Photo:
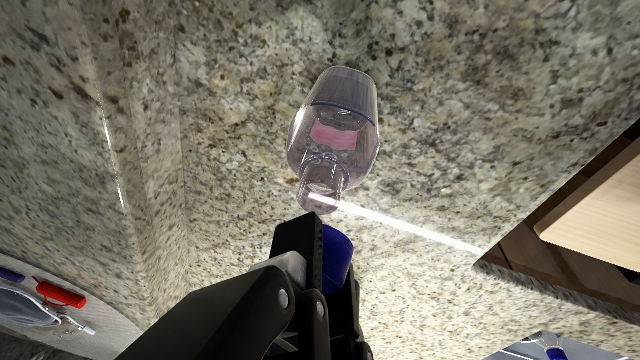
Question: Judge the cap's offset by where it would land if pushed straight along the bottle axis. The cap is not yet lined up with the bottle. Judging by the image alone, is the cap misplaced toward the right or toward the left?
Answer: Toward the right
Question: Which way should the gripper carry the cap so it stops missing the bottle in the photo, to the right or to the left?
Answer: It should carry it to the left.
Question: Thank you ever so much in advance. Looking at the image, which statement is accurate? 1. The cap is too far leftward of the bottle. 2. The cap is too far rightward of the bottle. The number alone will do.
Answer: 2
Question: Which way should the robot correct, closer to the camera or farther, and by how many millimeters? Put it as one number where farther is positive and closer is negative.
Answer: -4 mm
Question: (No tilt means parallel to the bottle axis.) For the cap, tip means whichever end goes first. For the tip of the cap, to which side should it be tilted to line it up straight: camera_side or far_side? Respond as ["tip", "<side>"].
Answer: ["tip", "far_side"]
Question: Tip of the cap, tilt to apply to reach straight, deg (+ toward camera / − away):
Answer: -10°
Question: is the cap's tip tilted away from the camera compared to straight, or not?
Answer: no
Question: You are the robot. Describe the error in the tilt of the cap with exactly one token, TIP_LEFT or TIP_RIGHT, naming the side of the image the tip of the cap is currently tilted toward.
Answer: TIP_RIGHT
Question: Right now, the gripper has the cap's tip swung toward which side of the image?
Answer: Right
